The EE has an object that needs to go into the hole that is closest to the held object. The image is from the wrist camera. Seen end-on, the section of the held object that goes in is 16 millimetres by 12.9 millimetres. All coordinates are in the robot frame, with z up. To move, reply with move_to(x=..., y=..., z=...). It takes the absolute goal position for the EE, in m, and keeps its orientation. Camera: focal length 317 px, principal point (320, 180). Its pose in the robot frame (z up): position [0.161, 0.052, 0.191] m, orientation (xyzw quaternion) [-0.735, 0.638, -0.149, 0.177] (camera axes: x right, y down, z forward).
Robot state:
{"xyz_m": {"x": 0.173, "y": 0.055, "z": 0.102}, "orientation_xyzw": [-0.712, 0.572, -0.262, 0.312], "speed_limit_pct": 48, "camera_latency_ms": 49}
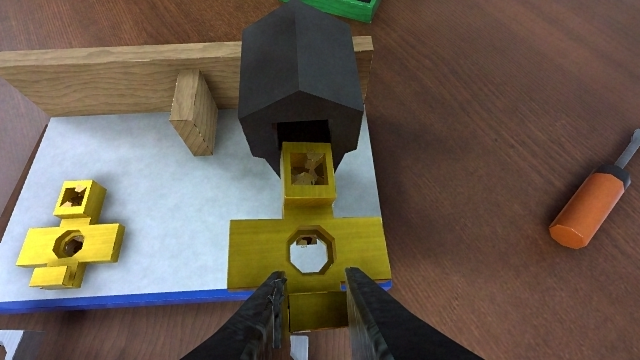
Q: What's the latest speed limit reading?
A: 48%

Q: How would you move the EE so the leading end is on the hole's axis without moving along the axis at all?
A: move_to(x=0.173, y=0.055, z=0.107)
